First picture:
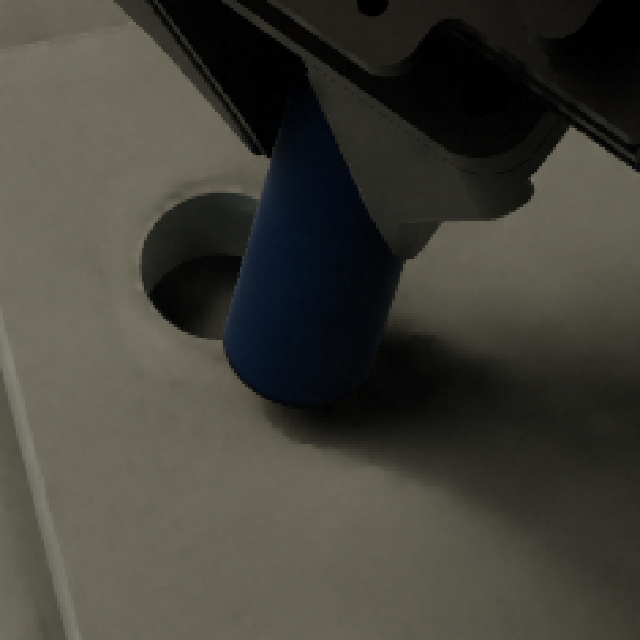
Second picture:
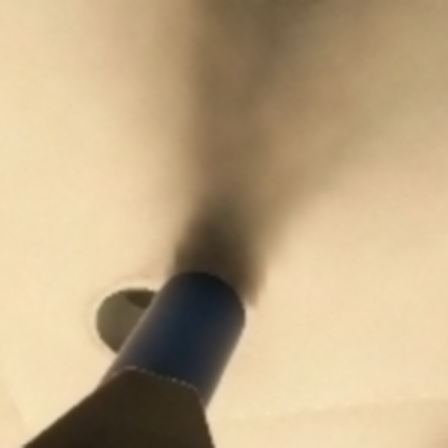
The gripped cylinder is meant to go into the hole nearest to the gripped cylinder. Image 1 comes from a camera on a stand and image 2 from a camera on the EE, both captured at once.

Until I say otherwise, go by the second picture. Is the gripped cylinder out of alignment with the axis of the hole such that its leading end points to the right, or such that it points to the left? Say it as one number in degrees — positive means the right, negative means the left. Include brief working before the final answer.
Leading end at (201, 310)
10 mm back along its center line: (182, 344)
If it were straight, that would be at (192, 352)
The difference has a component of 11.1 px to the left
At about 6.32 px/mm, that's 11.1 / 6.32 = 1.8 mm
Its rear end leans asin(1.8 / 10) = 10° that way, so its leading end points to the right
=> 10
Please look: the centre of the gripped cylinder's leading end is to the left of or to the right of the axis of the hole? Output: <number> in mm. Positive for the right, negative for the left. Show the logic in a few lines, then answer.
Leading end at (201, 310), hole at (143, 327)
Gap along the axis ≈ 3.4 mm
Pushed straight in, it lands at (204, 297)
Its miss has a component of 51.4 px to the right
Scale that way ≈ 5.77 px/mm
Offset = 51.4 / 5.77 = 8.9 mm
=> 8.9
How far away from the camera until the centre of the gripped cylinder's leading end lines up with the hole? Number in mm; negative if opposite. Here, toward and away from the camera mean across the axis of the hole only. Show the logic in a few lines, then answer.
The second picture: leading end at (201, 310), hole at (143, 327)
The first picture: leading end at (297, 348), hole at (224, 265)
Let g be the gap along the axis, d the offset away from the second picture's camera, and s the offset to the right in the second picture
s ≈ 8.9 mm
In the second picture it looks -5.3 mm out along the axis: 0.69 g + 0.73 d - 0.03 s = -5.3
In the first picture it looks 7.8 mm across the axis (right is positive): -0.97 d - 0.23 s = 7.8
Solving: g = 3.4 mm, d = -10.2 mm
=> 10.2
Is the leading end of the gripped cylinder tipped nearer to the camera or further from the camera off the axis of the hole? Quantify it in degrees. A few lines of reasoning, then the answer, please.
If it were straight, the gripped cylinder would be seen about 42° from end-on
It's seen about 37° from end-on
Its rear end leans 42 - 37 = 5° nearer to the camera, so its leading end points further from the camera
=> further, 5°
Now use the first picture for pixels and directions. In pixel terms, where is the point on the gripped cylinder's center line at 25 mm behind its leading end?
(341, 202)
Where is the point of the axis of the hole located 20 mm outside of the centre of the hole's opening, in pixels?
(228, 172)
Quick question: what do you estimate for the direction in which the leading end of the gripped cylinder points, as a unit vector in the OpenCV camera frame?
[-0.21, 0.61, 0.76]
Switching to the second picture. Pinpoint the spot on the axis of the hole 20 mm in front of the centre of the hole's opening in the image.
(117, 413)
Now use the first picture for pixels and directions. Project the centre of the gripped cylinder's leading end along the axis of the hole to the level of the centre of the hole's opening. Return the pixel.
(296, 363)
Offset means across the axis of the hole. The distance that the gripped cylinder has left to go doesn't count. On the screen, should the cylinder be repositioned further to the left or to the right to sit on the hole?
It should be repositioned further to the left.
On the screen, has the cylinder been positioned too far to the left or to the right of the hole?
It has been positioned too far to the right.
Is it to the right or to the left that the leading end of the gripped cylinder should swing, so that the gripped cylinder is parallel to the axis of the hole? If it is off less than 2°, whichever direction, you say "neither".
right
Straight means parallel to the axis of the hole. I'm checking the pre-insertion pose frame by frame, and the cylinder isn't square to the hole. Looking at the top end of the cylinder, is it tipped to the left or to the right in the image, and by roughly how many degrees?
To the right, about 7°
